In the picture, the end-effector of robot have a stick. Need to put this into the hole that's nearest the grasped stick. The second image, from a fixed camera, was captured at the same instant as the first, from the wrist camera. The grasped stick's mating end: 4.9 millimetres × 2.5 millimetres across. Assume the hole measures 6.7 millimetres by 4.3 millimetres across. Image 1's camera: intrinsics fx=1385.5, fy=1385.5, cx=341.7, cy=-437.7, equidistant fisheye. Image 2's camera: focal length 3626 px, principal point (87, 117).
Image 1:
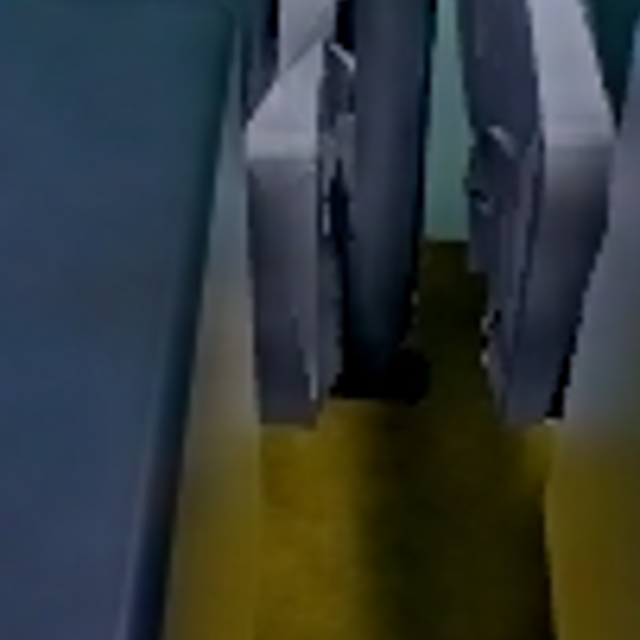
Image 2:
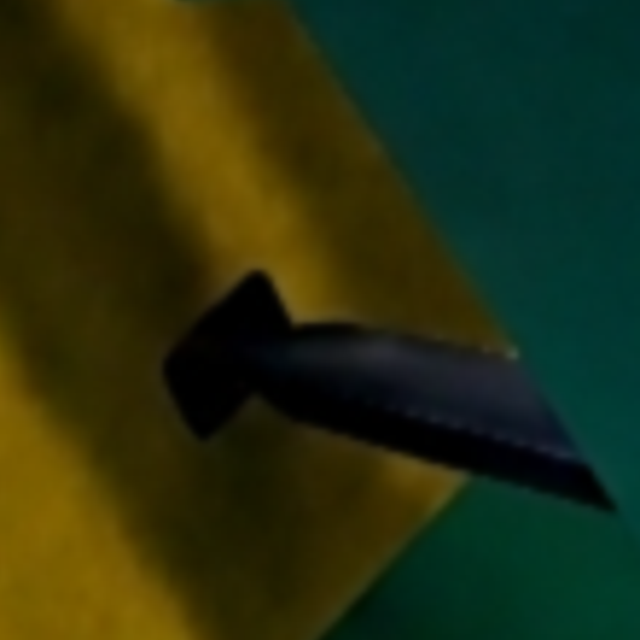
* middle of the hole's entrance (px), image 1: (372, 373)
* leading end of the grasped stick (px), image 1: (372, 371)
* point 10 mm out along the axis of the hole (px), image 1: (392, 262)
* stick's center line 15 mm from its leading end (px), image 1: (382, 166)
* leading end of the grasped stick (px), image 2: (236, 351)
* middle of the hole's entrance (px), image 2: (230, 353)
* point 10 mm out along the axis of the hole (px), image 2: (408, 383)
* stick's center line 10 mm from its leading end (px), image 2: (441, 406)
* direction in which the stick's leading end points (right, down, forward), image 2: [-0.76, -0.17, 0.63]
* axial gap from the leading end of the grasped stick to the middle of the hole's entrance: 0 mm
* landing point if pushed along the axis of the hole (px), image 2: (229, 350)
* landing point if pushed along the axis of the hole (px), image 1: (372, 375)
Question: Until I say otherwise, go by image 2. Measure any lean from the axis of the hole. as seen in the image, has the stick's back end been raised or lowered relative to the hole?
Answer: it's been lowered.
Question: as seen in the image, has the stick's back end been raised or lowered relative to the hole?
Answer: it's been lowered.
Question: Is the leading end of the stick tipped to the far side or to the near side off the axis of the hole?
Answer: near side
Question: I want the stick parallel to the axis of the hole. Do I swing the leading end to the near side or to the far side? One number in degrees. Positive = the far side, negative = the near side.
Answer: 10.8
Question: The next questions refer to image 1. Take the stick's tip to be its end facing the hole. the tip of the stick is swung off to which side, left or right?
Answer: right
